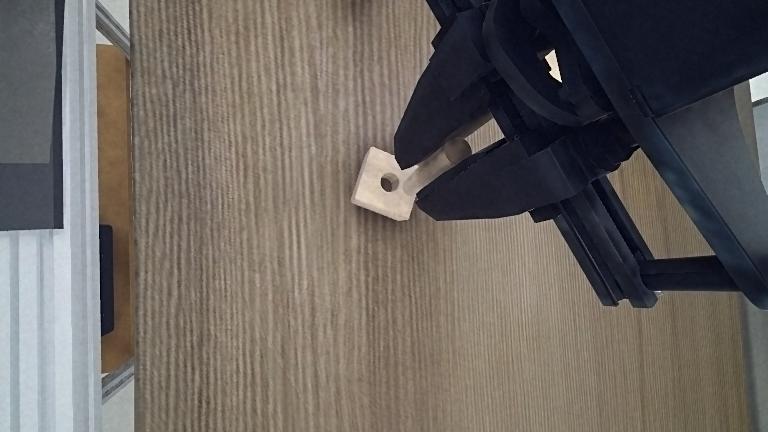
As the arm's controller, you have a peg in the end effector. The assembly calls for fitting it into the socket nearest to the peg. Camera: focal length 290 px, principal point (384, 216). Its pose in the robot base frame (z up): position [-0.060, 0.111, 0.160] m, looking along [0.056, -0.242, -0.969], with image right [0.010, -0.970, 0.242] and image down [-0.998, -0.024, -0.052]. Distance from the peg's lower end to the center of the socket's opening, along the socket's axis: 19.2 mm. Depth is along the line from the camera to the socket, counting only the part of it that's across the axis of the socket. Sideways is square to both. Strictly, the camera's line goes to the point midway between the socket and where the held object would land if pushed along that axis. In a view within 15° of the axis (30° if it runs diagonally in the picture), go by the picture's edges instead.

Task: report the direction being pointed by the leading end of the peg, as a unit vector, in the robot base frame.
[-0.08, -0.04, -1.00]

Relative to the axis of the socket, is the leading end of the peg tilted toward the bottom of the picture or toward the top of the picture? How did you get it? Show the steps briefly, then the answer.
Leading end at (411, 187)
30 mm back along its center line: (437, 167)
If it were straight, that would be at (440, 174)
The difference has a component of 7.7 px toward the top of the picture
At about 2.88 px/mm, that's 7.7 / 2.88 = 2.7 mm
Its rear end leans asin(2.7 / 30) = 5° that way, so its leading end points toward the bottom of the picture
Answer: Down

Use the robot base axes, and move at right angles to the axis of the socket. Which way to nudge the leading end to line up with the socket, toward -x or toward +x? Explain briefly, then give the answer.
Move toward the bottom of the picture ≈ -6.7 mm, along [-0.87, -0.49, 0.00]
Move further from the camera ≈ -1.6 mm, along [0.49, -0.87, 0.00]
x: -6.7 × -0.87 + -1.6 × 0.49 = 5.0 mm
Answer: +x

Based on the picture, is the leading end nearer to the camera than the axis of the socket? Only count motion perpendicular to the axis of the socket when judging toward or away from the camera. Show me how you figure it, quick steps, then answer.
Leading end at (411, 187), socket at (390, 182)
Gap along the axis ≈ 19.2 mm
Pushed straight in, it lands at (398, 192)
Its miss has a component of 3.1 px further from the camera
Scale that way ≈ 1.87 px/mm
Offset = 3.1 / 1.87 = 1.7 mm
Answer: No

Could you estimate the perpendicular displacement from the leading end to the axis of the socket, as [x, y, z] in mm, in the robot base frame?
[5.1, 4.7, 0.0]

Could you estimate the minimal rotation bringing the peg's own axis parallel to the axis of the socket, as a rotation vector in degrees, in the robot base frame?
[2, -5, 0]
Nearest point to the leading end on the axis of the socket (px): (401, 175)
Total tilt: 5°
